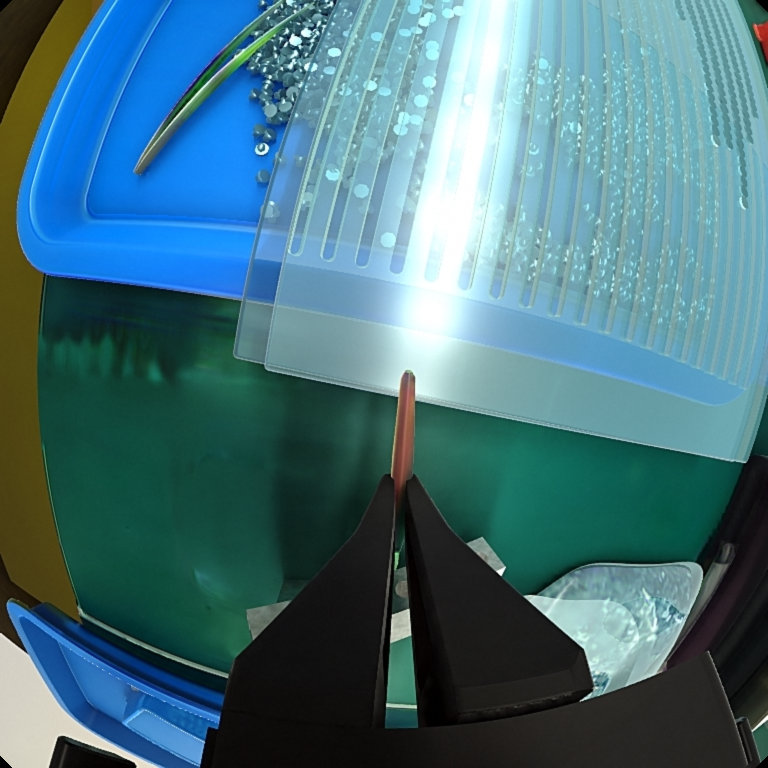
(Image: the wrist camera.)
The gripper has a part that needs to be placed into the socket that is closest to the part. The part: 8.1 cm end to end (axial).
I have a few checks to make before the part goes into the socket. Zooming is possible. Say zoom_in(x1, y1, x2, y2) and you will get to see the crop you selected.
zoom_in(320, 500, 430, 610)
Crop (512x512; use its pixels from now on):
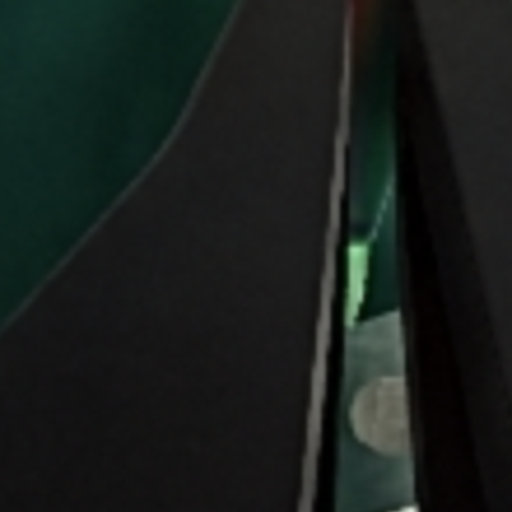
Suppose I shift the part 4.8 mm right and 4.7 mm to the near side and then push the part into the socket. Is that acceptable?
Yes. It's already straight, so go ahead.
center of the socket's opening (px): x=396, y=415
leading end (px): x=348, y=323
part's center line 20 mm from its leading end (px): x=360, y=173
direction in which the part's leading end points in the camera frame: [-0.02, 0.89, 0.46]
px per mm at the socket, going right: 12.3
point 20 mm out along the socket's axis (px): x=415, y=287
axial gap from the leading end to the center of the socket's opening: 6.5 mm
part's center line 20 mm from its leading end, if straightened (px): x=360, y=180
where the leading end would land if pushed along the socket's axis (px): x=344, y=362
